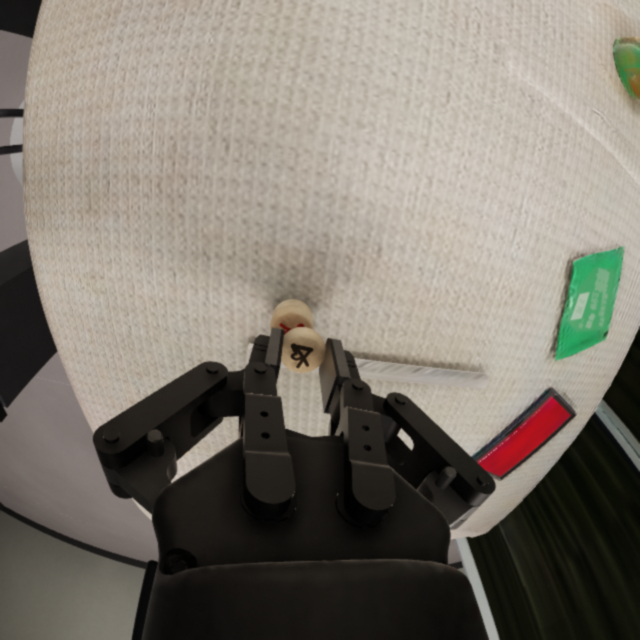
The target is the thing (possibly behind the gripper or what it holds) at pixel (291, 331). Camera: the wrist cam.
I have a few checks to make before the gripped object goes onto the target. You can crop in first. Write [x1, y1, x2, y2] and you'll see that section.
[260, 260, 370, 370]
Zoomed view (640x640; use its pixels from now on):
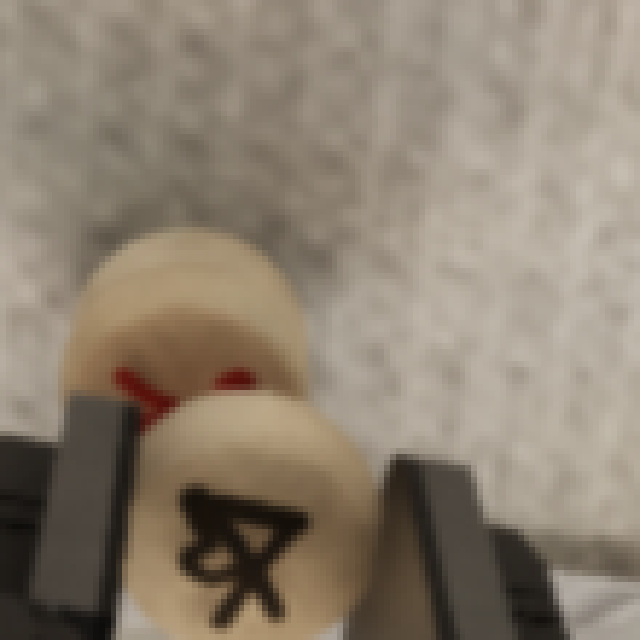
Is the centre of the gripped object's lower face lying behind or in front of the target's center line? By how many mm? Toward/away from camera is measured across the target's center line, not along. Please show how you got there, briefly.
Leading end at (244, 493), target at (183, 413)
Gap along the axis ≈ 8.5 mm
Pushed straight on, it lands at (244, 446)
Its miss has a component of 31.6 px away from the viewer
Scale that way ≈ 8.72 px/mm
Offset = 31.6 / 8.72 = 3.6 mm
Answer: 3.6 mm behind
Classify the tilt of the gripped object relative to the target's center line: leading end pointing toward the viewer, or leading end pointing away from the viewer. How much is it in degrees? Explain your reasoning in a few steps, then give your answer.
If it were straight, the gripped object would be seen about 33° from end-on
It's seen about 31° from end-on
Its tail end leans 33 - 31 = 2° toward the viewer, so its leading end points away from the viewer
Answer: 2 deg away
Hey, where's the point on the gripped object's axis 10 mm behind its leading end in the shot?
(245, 550)
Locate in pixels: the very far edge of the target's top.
(183, 513)
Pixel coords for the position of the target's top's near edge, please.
(185, 306)
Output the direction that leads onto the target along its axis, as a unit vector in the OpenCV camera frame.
[-0.05, -0.47, 0.88]
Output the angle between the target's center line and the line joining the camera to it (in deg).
30
